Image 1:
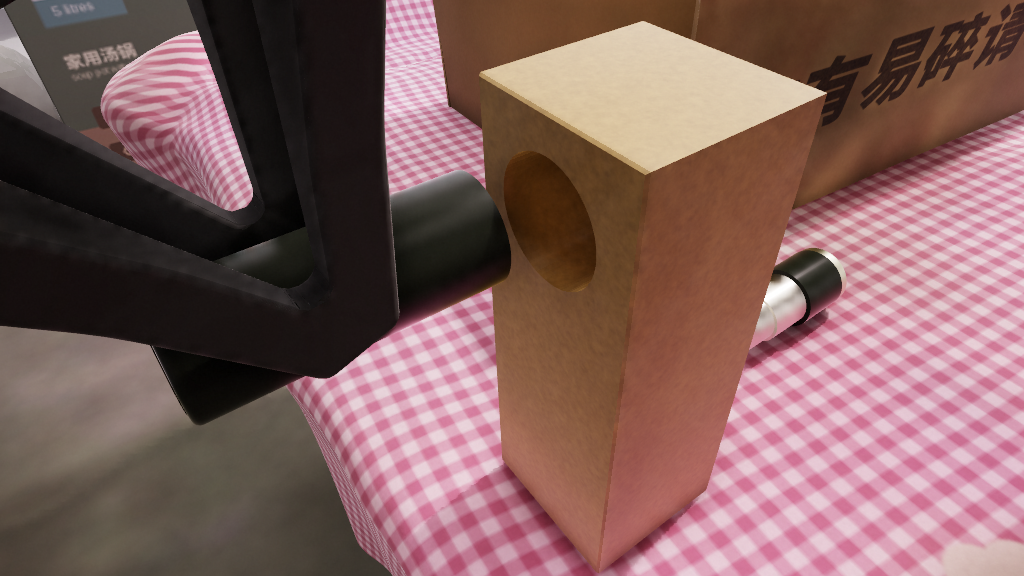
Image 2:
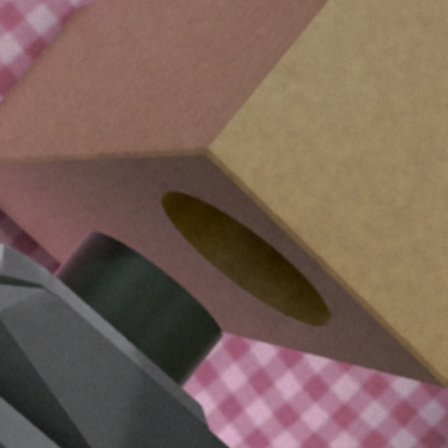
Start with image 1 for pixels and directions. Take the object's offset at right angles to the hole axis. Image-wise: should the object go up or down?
Down
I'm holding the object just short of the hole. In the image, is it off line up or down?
up
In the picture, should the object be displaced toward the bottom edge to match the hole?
Yes
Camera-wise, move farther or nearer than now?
Nearer
